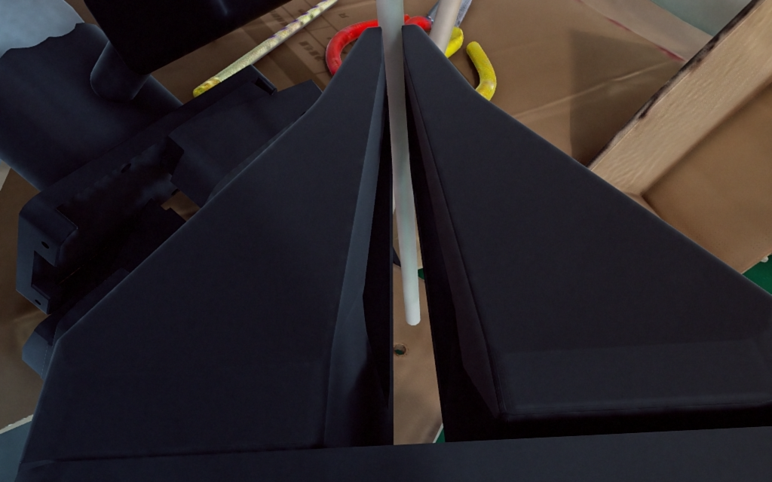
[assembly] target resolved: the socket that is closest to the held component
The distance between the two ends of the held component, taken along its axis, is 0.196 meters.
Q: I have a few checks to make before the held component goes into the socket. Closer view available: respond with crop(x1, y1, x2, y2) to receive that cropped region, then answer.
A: crop(340, 260, 490, 410)
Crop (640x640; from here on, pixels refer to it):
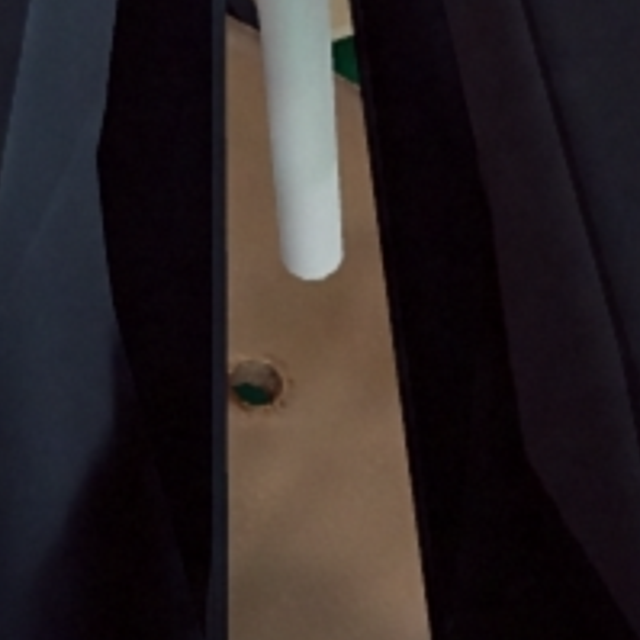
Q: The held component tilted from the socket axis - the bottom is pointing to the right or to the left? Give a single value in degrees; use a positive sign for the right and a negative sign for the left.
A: 12
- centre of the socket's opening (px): (256,382)
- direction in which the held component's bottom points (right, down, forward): [0.08, 0.61, 0.79]
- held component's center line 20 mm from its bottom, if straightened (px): (374,99)
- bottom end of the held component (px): (312,256)
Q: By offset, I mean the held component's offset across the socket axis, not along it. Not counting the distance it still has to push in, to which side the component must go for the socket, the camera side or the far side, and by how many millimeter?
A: To the far side, 2 mm.
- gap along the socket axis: 23 mm
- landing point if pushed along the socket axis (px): (252,407)
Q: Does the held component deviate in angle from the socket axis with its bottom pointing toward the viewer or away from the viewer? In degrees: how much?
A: 10 degrees away
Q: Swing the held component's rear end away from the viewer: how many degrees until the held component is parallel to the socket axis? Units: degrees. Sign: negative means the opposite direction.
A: 10
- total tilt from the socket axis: 16 degrees
